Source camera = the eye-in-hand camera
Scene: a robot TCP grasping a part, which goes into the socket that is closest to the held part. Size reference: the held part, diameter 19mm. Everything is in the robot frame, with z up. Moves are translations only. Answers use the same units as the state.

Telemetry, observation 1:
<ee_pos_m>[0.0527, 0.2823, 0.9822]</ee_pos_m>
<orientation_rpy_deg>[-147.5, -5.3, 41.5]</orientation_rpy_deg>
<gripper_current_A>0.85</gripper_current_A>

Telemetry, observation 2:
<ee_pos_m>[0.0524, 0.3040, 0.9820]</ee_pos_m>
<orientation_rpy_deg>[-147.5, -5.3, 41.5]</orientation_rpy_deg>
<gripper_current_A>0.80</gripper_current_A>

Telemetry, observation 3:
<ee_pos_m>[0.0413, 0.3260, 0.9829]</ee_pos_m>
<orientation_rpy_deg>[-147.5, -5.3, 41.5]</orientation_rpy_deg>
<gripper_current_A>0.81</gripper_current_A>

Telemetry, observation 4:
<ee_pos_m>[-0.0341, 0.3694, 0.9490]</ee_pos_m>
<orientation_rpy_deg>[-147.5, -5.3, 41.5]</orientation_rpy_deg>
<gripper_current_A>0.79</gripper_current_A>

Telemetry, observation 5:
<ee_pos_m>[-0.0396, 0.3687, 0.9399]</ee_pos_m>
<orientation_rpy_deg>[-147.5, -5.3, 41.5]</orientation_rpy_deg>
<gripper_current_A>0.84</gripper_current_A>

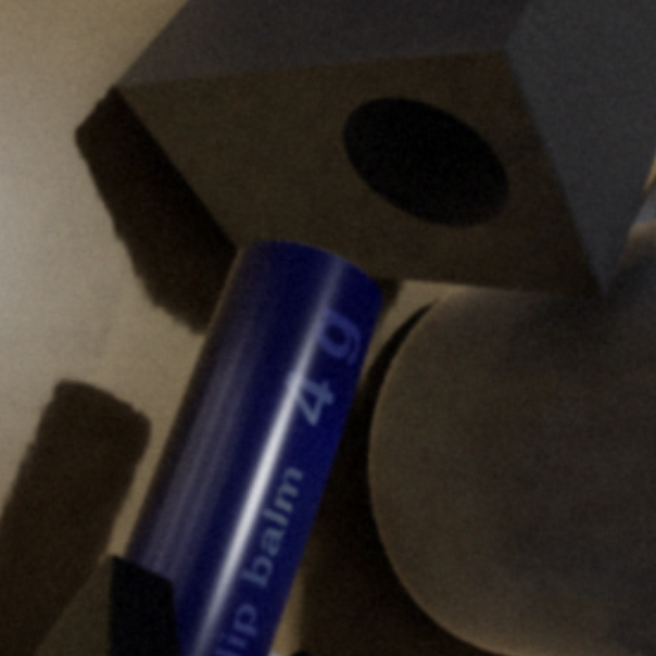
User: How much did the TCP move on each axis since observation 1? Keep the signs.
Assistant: [-0.0923, 0.0864, -0.0423]
